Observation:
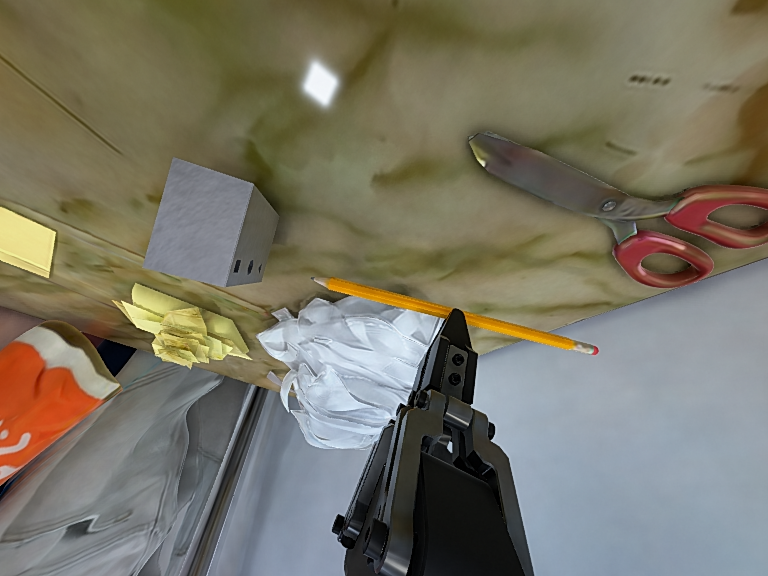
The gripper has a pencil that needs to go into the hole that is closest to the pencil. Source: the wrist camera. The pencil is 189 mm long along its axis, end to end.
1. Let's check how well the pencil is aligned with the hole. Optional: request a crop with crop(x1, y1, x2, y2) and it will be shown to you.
crop(210, 190, 350, 330)
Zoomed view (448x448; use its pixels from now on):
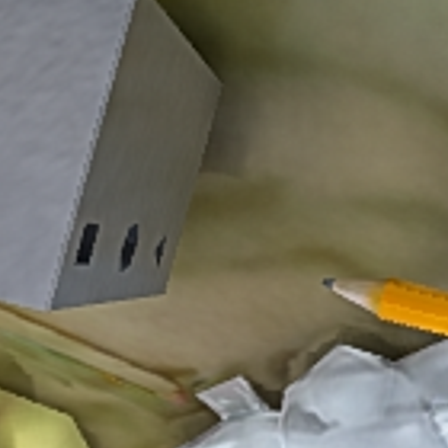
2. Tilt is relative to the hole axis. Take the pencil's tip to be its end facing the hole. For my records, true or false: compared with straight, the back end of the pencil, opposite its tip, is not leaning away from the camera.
True
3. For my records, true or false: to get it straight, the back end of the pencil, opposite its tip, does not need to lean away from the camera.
False
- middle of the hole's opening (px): [129, 247]
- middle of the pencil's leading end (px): [323, 281]
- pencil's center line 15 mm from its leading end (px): [403, 302]
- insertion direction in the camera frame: [-0.94, -0.26, -0.23]
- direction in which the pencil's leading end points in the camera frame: [-0.96, -0.25, -0.10]
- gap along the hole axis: 33 mm
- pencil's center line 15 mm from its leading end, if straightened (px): [403, 303]
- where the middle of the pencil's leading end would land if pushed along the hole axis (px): [133, 231]
